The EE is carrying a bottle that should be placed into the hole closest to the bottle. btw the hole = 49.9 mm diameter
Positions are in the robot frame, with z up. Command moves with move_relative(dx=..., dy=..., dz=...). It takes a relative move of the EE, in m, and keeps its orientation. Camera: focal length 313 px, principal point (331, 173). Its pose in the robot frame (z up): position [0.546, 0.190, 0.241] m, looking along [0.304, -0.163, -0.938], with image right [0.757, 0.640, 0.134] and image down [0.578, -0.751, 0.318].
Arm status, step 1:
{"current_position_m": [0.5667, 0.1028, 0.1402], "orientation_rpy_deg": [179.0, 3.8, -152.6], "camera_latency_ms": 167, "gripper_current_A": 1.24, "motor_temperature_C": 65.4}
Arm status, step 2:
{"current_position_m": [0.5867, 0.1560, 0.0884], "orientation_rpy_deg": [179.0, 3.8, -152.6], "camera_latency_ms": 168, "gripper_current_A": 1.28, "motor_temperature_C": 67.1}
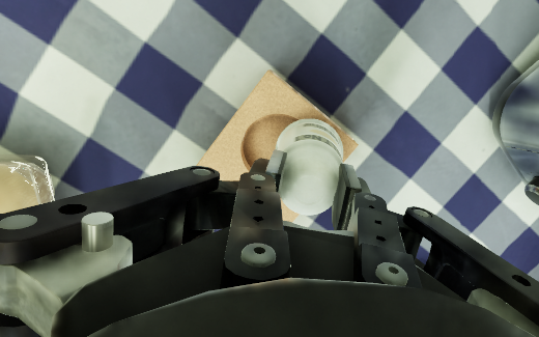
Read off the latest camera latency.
168 ms

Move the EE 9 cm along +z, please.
move_relative(dx=0.0000, dy=0.0000, dz=0.0900)

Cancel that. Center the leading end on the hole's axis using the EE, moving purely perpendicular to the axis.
move_relative(dx=-0.0160, dy=-0.0126, dz=0.0000)
